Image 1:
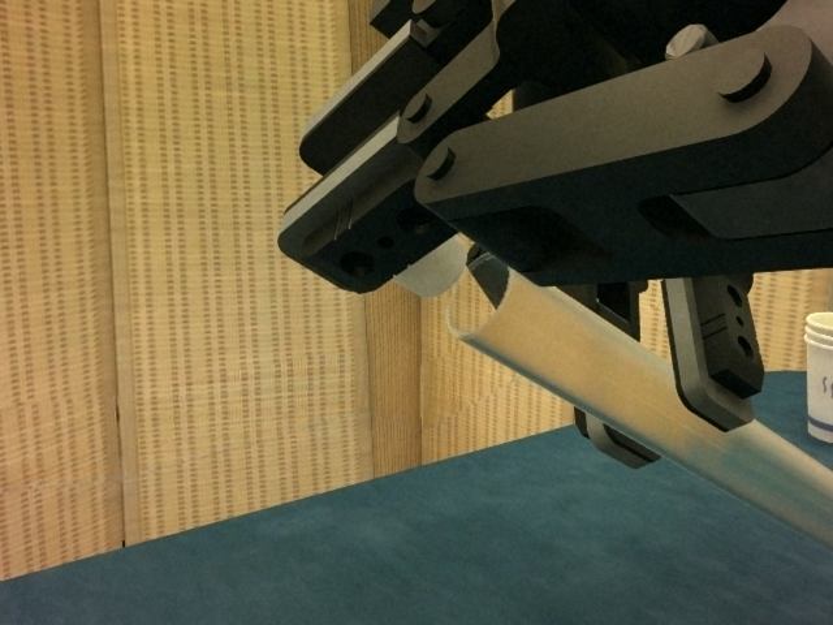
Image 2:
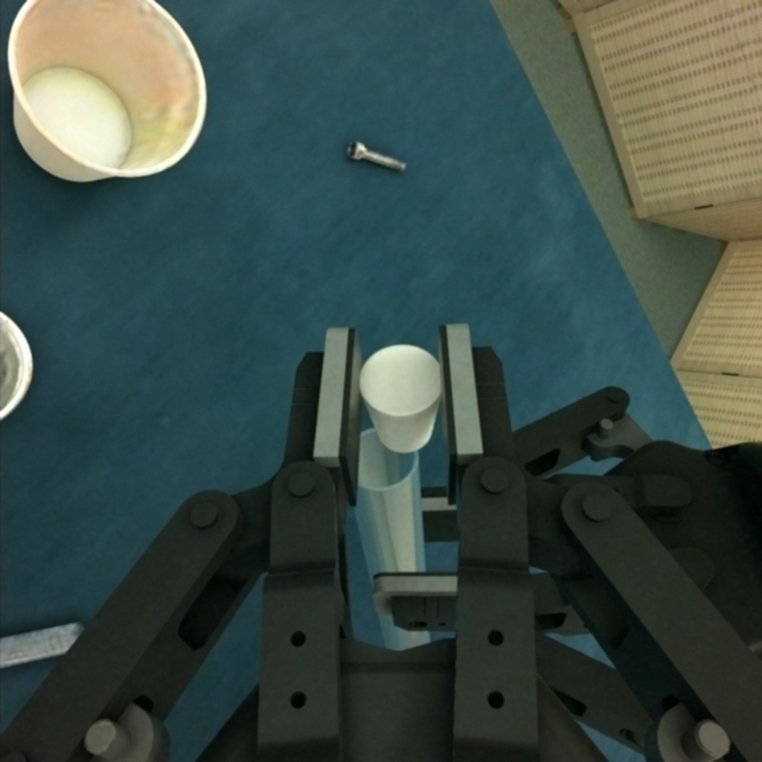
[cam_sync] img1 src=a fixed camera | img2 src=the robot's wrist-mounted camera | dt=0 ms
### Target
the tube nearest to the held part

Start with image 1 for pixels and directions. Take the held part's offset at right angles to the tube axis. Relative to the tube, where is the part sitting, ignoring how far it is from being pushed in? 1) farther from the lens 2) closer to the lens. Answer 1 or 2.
1

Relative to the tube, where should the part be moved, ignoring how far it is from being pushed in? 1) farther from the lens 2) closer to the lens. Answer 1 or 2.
2

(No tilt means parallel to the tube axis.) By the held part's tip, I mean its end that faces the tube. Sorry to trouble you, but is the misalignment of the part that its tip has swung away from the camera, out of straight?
Yes

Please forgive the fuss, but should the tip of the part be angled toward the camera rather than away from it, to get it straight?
Yes

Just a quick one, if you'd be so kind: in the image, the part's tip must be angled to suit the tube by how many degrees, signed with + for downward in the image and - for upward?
-6°

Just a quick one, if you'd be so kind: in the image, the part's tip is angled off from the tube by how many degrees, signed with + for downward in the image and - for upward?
+6°

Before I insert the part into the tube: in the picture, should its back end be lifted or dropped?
Dropped
